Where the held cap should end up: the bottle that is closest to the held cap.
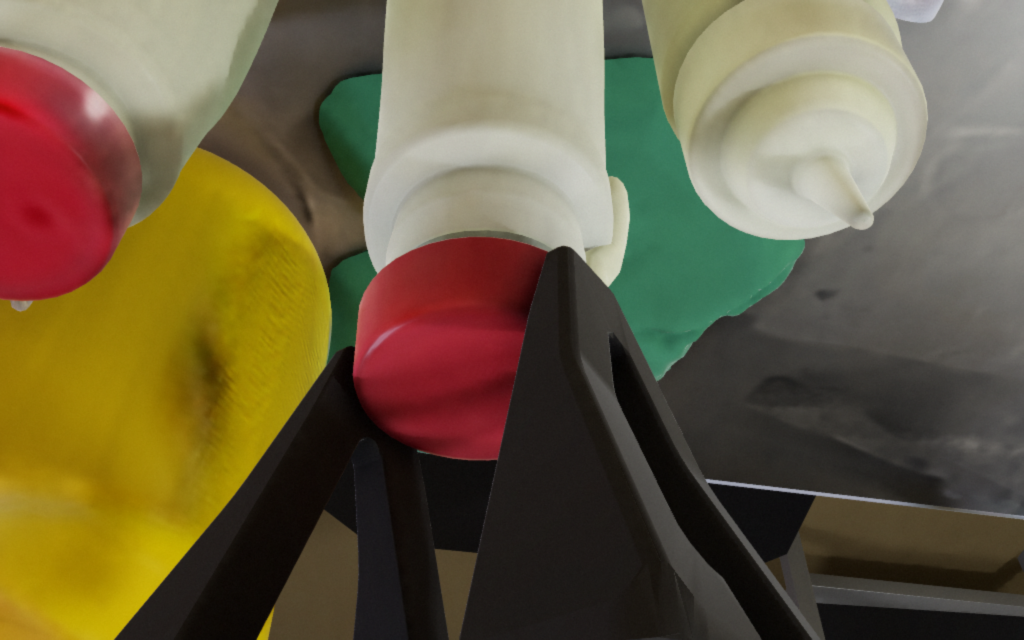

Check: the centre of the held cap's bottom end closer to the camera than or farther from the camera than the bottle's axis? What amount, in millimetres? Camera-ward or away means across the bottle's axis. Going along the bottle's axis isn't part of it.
1 mm closer
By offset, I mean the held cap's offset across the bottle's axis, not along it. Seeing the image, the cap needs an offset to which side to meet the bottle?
The right
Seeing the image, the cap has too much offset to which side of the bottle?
The left
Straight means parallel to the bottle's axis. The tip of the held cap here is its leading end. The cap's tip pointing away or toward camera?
toward
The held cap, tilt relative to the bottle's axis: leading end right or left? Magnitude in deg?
1° left
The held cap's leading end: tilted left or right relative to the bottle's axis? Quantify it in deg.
1° left
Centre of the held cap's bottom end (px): (479, 324)
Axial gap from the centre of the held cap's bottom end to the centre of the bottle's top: 5 mm
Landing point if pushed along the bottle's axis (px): (480, 305)
